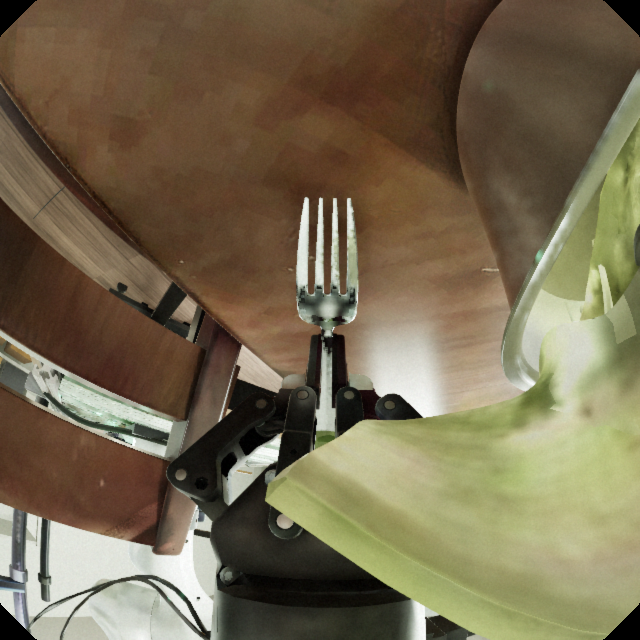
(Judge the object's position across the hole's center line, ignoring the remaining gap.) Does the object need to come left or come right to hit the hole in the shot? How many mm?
Right, 4 mm
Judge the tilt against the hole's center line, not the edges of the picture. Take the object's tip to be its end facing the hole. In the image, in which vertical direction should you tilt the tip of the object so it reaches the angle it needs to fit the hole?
Up
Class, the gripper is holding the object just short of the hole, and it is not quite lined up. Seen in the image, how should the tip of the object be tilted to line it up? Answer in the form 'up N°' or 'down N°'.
up 14°
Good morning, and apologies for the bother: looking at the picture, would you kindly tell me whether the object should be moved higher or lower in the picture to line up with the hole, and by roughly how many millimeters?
Lower, by 2 mm
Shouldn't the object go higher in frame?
No
